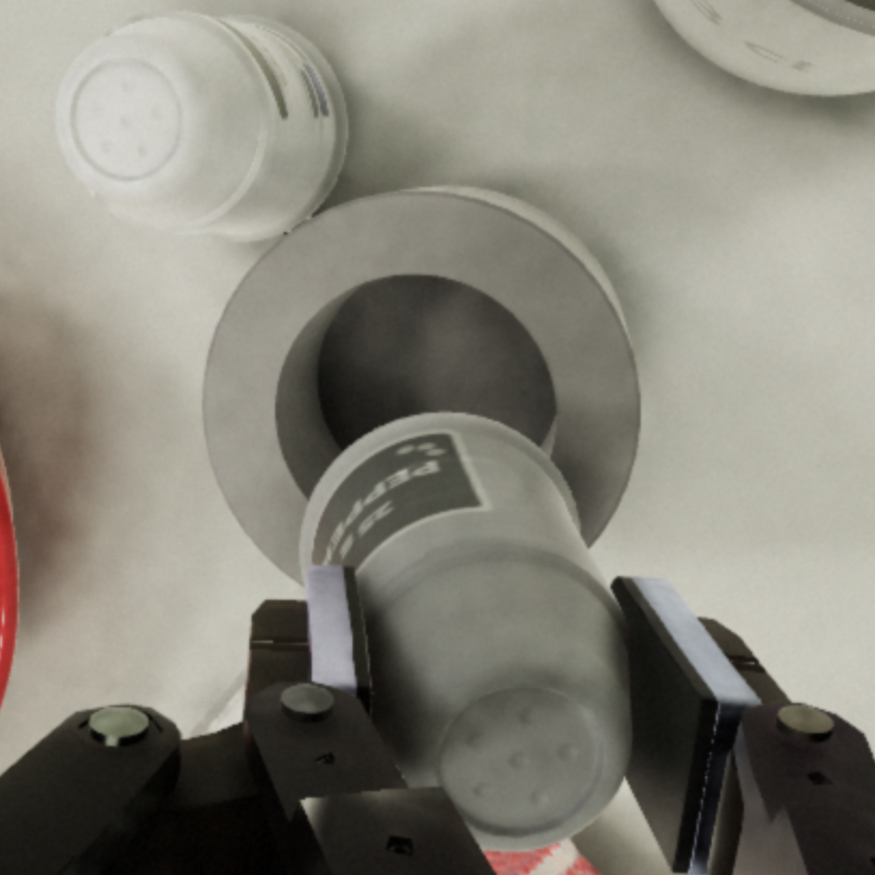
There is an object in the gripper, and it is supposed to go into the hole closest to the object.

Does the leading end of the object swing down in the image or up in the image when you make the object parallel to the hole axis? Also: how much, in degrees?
Down, 2°

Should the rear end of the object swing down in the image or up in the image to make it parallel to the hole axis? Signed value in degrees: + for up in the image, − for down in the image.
2

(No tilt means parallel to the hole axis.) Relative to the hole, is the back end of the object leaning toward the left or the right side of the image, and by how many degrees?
Toward the right side, 14 degrees

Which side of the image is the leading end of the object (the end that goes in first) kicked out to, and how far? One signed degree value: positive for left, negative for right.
14°

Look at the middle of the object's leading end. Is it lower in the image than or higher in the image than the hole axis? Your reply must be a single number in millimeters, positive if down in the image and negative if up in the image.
19

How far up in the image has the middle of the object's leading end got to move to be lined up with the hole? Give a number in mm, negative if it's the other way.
19

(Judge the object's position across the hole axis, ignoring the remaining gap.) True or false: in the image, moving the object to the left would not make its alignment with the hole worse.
True

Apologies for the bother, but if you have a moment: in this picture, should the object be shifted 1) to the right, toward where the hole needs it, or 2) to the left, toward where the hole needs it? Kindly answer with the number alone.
2

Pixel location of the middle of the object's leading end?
[438, 546]

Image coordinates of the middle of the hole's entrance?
[412, 416]

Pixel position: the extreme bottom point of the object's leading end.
[433, 673]

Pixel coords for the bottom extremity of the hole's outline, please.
[408, 551]

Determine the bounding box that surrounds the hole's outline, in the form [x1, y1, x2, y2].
[275, 274, 556, 551]

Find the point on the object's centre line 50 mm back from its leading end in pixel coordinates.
[487, 676]

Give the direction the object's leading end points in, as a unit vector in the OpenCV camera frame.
[-0.01, -0.29, 0.96]

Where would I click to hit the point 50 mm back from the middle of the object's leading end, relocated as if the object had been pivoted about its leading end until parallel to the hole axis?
[395, 657]

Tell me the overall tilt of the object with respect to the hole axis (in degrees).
14°

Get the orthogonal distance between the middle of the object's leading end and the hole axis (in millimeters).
20 mm
